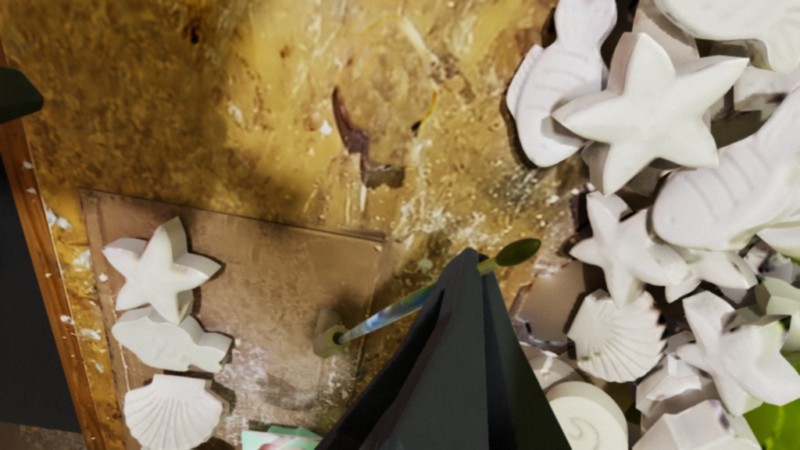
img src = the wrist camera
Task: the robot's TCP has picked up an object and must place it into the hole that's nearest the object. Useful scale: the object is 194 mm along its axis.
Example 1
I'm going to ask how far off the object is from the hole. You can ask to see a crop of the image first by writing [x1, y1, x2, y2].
[290, 280, 390, 380]
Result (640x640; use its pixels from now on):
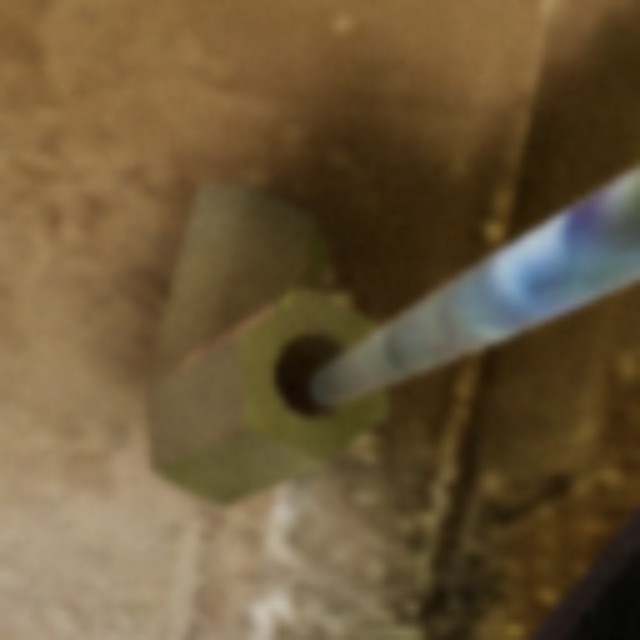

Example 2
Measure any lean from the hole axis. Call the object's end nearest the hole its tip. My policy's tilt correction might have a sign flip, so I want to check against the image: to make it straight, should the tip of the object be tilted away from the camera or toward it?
The tip should be tilted toward the camera.

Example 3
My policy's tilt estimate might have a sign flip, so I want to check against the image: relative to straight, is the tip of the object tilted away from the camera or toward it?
The tip is tilted away from the camera.

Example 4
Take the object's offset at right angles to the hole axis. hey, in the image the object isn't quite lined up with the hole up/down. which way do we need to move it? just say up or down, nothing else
up

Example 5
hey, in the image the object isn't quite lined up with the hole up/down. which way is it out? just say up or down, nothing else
down

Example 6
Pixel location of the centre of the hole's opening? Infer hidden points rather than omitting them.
x=314, y=375

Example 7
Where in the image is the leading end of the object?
x=327, y=386

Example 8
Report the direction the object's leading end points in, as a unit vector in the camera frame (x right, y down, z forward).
[-0.36, 0.34, 0.87]

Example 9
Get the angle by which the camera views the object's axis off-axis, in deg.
16 degrees

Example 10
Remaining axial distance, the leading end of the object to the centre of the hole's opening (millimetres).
3 mm

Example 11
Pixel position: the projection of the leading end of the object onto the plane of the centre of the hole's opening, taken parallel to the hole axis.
x=318, y=391
